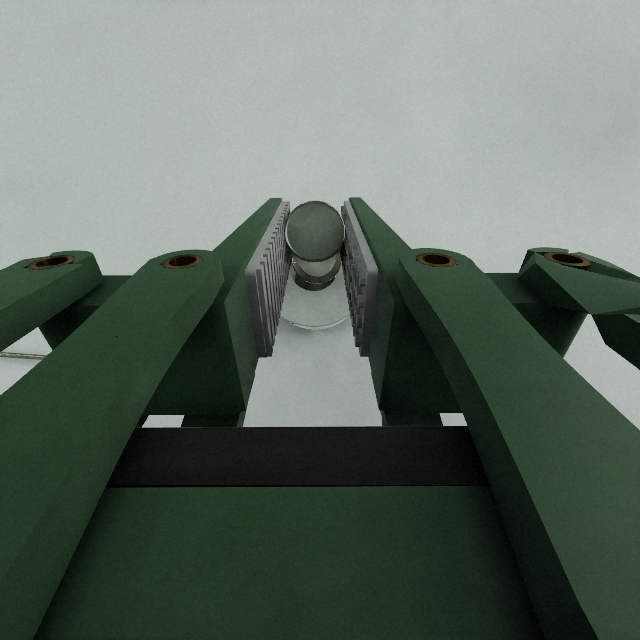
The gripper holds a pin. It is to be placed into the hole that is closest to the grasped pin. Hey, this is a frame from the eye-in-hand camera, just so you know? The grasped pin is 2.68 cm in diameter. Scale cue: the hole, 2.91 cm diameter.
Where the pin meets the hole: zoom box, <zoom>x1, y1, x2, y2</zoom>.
<zoom>240, 150, 410, 320</zoom>
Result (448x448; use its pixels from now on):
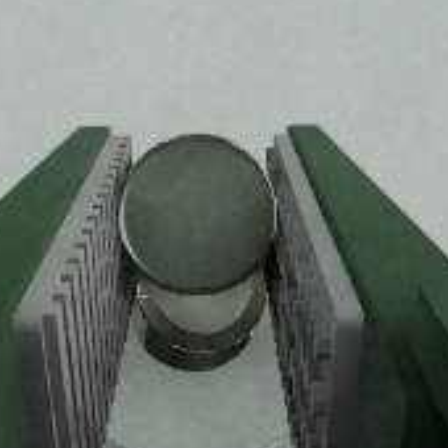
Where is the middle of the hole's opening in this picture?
[194, 307]
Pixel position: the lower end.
[202, 286]
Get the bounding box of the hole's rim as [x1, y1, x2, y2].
[129, 244, 258, 371]
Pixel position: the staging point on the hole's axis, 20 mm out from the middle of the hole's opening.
[191, 283]
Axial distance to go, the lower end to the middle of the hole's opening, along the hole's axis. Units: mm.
Unclear from nearly end-on: probably 5 to 24 mm. A look from the side would help.
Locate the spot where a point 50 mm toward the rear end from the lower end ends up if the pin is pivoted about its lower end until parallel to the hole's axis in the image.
[196, 190]
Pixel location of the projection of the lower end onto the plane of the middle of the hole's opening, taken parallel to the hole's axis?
[203, 307]
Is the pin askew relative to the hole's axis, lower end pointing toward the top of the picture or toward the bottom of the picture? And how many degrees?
up, 8 degrees
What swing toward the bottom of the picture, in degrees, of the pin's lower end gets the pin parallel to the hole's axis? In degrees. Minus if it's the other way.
8
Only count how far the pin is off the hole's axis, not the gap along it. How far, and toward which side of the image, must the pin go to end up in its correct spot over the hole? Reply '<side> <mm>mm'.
left 2mm
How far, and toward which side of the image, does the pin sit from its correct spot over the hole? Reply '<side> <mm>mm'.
right 2mm
